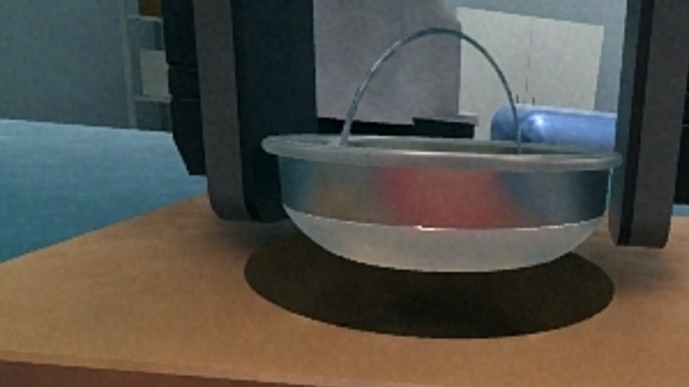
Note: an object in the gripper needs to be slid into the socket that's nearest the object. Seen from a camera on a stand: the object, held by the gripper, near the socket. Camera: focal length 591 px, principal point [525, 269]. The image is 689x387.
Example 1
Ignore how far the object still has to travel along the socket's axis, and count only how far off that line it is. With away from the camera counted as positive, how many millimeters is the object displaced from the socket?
4.7 mm
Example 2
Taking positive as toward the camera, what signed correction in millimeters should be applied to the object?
+4.7 mm
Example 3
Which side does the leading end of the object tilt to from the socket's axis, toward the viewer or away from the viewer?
toward
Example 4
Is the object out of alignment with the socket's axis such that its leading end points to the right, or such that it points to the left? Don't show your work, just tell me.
right
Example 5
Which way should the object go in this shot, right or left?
It should go left.
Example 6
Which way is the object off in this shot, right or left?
It's off to the right.
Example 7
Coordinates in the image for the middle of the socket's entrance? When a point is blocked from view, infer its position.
[438, 265]
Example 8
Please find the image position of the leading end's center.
[448, 244]
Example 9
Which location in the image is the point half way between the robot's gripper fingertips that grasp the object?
[450, 198]
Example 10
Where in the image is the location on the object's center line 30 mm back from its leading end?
[452, 39]
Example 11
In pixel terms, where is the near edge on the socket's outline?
[432, 338]
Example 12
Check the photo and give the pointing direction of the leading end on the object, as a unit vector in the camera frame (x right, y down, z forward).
[-0.05, 0.97, 0.24]
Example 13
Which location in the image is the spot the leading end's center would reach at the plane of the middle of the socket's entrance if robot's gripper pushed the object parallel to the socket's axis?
[447, 257]
